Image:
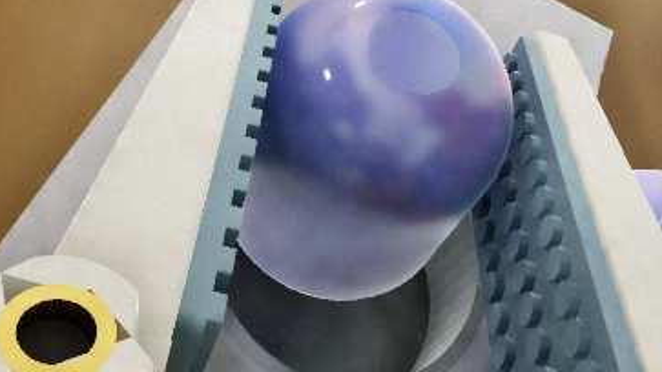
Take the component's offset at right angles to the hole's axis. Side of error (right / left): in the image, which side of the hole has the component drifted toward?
Left
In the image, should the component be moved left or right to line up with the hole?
Right
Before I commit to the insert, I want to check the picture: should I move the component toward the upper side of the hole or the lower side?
Move it toward the lower side in the picture.
